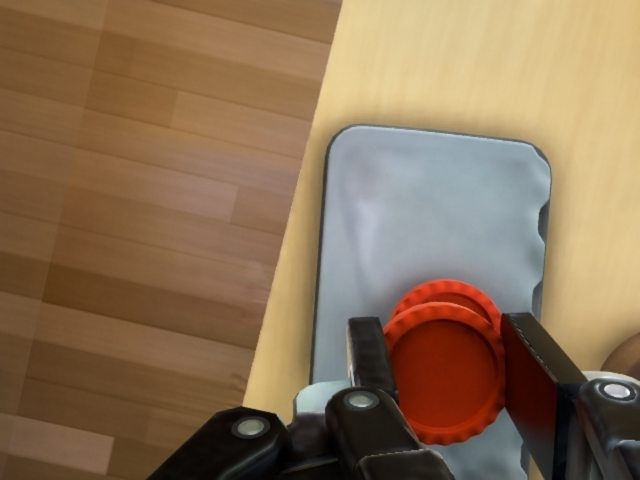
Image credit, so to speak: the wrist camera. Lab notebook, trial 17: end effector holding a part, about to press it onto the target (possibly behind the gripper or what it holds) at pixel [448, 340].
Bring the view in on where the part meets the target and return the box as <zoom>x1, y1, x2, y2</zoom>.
<zoom>260, 140, 600, 480</zoom>
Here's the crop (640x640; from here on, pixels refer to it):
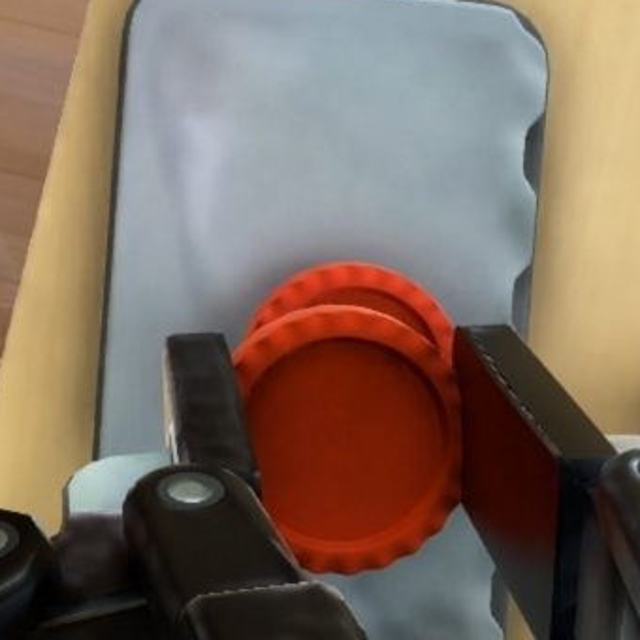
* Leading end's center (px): (332, 432)
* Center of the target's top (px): (353, 376)
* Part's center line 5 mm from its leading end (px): (340, 442)
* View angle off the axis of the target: 15 degrees
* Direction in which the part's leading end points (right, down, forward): [-0.02, -0.06, 1.00]
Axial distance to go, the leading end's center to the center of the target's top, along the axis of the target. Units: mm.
Can't tell exactly when looking along the axis: about 16 to 37 mm. A side view would help.
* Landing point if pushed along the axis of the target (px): (297, 389)
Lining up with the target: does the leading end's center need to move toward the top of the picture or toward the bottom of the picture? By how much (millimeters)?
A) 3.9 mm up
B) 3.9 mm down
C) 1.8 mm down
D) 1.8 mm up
D
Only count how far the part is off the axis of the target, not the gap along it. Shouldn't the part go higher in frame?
Yes
